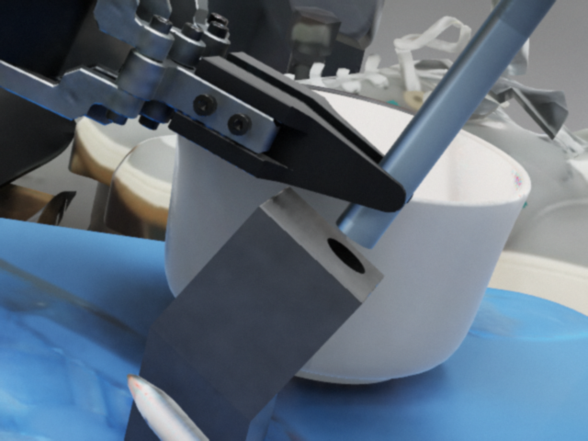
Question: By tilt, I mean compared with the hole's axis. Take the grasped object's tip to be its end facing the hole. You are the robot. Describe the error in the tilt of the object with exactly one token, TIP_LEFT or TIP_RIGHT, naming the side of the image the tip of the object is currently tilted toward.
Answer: TIP_RIGHT
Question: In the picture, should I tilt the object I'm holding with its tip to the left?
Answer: Yes
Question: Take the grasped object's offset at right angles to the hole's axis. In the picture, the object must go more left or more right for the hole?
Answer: More right
